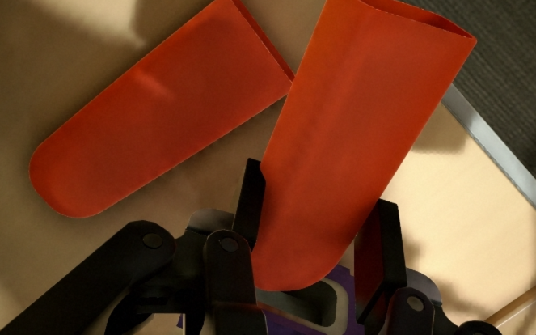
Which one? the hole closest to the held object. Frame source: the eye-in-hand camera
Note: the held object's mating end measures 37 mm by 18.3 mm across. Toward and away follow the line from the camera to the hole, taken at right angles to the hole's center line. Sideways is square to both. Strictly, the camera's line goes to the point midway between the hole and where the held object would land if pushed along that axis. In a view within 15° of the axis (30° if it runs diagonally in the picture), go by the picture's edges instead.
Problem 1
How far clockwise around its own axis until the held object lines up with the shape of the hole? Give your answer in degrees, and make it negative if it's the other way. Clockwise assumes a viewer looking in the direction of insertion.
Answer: +30
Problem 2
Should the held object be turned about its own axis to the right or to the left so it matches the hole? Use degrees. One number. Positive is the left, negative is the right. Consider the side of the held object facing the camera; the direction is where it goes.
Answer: +30
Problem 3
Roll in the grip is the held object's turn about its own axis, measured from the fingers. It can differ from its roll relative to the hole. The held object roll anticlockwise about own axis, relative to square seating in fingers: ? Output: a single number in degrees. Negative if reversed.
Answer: +27
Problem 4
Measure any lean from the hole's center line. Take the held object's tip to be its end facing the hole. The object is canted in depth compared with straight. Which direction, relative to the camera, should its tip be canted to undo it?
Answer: Away from the camera
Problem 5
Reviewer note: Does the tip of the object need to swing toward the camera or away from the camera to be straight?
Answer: The tip needs to swing 7° away from the camera.
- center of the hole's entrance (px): x=286, y=288
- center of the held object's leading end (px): x=271, y=277
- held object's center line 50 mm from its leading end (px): x=330, y=163
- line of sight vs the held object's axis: 52 degrees
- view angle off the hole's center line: 46 degrees
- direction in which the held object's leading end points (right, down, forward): [-0.39, 0.82, 0.42]
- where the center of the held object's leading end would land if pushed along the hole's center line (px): x=270, y=279
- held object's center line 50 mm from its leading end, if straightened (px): x=331, y=174
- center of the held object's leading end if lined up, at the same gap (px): x=287, y=286
